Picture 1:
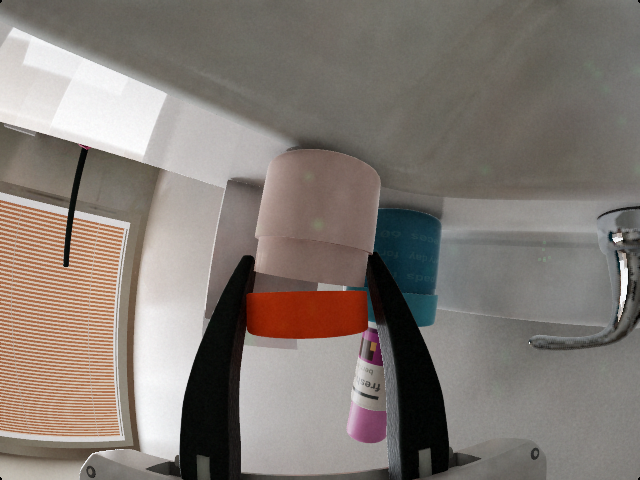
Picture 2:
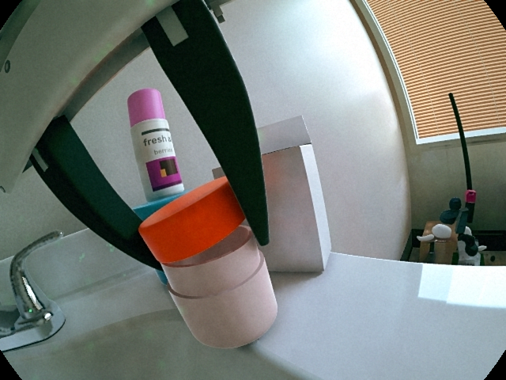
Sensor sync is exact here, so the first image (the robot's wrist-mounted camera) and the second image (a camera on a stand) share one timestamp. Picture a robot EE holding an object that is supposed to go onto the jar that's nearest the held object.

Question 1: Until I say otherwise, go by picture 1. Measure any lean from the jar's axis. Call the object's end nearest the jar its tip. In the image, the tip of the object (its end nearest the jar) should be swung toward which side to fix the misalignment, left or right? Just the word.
right
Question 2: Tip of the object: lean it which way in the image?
Right
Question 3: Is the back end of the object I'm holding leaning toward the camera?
Yes.
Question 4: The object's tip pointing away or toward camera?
away
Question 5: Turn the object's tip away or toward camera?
toward
